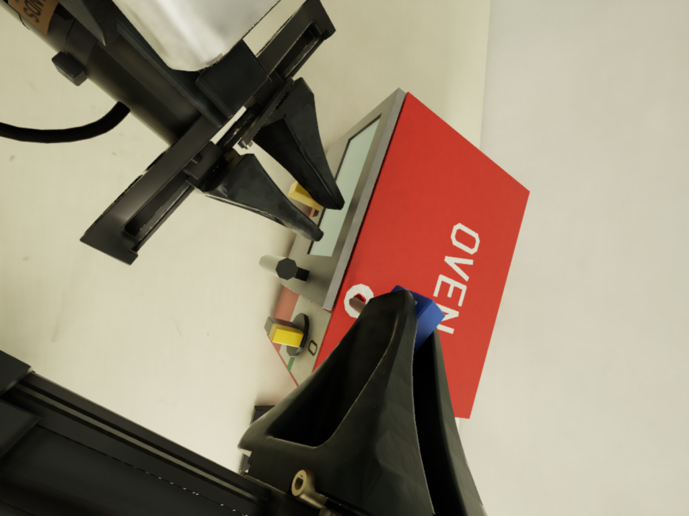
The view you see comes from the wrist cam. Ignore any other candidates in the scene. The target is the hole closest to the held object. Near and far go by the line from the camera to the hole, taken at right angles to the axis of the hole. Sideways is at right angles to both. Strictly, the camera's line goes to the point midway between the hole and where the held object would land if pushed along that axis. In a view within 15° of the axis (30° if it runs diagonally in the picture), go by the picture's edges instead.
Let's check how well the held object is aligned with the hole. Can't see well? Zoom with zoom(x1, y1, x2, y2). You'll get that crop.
zoom(310, 250, 410, 350)
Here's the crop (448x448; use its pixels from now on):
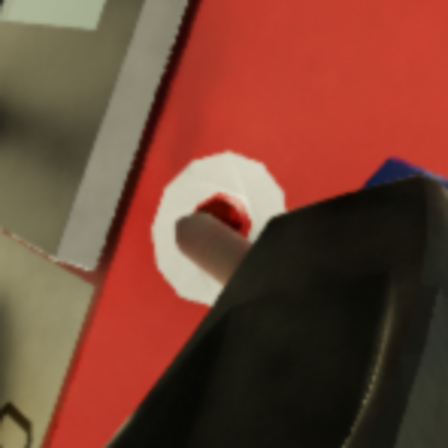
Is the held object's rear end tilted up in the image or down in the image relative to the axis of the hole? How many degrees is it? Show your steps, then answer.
Leading end at (182, 224)
10 mm back along its center line: (214, 248)
If it were straight, that would be at (220, 239)
The difference has a component of 9.9 px down in the image
At about 8.42 px/mm, that's 9.9 / 8.42 = 1.2 mm
Its rear end leans asin(1.2 / 10) = 7° that way, so its leading end points up in the image
Final answer: down, 7°
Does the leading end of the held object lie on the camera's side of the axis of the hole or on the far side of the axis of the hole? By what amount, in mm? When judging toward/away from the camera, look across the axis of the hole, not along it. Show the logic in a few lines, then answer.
Leading end at (182, 224), hole at (221, 229)
Gap along the axis ≈ 3.1 mm
Pushed straight in, it lands at (171, 219)
Its miss has a component of 50.9 px towards the camera
Scale that way ≈ 6.63 px/mm
Offset = 50.9 / 6.63 = 7.7 mm
Final answer: camera's side, 7.7 mm
